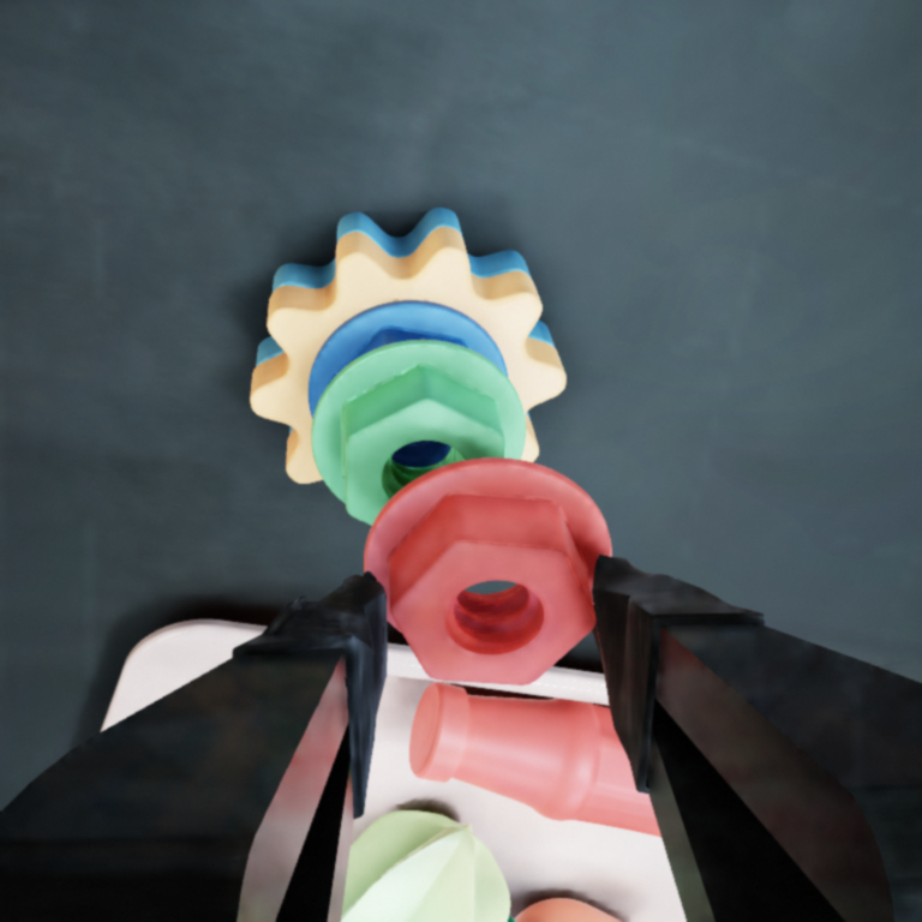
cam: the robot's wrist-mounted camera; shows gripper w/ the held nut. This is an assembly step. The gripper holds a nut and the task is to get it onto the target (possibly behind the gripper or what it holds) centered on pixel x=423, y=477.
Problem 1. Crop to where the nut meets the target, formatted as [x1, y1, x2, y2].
[280, 320, 740, 780]
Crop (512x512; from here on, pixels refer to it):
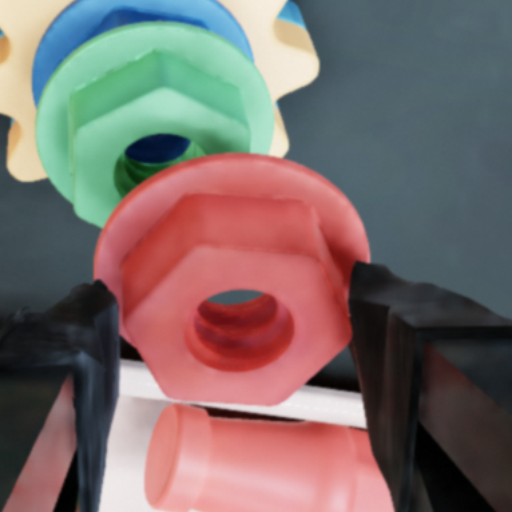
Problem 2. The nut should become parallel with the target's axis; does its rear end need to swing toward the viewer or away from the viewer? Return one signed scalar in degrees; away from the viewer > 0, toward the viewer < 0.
0
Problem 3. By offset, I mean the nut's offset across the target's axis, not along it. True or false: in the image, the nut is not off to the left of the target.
True
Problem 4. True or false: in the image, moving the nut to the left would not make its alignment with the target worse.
True
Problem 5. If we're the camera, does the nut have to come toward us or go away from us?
toward us
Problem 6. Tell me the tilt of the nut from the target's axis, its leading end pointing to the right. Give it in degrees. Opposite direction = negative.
+3
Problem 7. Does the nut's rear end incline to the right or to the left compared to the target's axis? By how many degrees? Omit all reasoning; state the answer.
left, 3 degrees
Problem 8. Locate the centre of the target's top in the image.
[160, 174]
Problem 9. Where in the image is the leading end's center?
[231, 263]
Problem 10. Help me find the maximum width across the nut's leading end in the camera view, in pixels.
274 px
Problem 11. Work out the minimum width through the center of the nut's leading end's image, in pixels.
212 px
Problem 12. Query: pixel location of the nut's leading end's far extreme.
[245, 362]
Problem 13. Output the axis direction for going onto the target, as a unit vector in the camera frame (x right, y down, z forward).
[-0.10, -0.55, 0.83]
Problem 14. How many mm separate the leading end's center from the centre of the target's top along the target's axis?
18 mm
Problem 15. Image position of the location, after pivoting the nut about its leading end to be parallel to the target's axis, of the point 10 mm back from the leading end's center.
[241, 316]
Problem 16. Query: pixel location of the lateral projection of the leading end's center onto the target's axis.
[171, 254]
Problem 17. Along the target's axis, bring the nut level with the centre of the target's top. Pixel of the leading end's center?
[215, 183]
